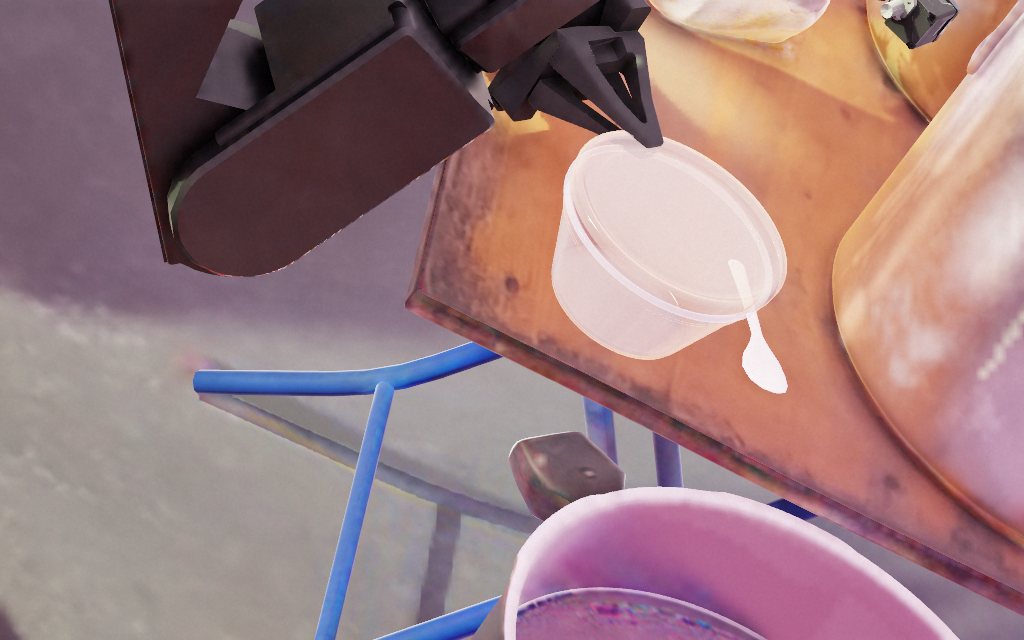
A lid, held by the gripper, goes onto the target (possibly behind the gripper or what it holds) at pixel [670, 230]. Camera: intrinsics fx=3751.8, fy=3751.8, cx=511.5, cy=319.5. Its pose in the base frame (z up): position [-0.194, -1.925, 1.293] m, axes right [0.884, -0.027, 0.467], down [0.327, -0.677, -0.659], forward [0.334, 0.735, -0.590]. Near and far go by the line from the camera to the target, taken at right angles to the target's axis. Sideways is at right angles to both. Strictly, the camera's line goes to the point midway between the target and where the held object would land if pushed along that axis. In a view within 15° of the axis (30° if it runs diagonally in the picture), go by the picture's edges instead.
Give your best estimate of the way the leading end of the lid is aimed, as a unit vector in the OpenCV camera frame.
[-0.46, 0.67, 0.59]

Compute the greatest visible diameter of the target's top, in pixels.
238 px

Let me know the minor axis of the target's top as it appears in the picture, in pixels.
131 px

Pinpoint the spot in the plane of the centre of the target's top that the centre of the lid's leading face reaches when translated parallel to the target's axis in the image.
[673, 229]

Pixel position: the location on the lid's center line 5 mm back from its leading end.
[680, 220]

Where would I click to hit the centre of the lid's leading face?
[676, 225]

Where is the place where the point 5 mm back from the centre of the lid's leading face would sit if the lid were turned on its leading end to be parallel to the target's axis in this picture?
[680, 220]

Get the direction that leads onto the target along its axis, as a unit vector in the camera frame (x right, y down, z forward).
[-0.47, 0.66, 0.59]

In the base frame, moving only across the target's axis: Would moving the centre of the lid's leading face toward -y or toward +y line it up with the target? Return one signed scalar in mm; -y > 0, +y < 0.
1.5

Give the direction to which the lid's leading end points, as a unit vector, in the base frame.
[0.00, -0.01, -1.00]

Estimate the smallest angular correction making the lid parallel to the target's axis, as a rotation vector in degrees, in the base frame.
[0, 0, 0]

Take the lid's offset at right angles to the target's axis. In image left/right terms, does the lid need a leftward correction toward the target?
Yes

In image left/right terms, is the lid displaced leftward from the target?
No

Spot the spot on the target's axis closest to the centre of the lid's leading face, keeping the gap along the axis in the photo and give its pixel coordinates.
[673, 226]

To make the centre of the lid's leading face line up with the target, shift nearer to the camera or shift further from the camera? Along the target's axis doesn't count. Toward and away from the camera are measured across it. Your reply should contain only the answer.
Nearer

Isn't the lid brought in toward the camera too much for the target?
No

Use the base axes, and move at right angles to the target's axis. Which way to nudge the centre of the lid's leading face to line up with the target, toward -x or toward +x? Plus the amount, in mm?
-x, 1.9 mm

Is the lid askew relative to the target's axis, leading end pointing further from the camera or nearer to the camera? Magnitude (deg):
0 degrees

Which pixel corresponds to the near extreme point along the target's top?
[630, 284]

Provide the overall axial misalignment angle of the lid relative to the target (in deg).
0 degrees
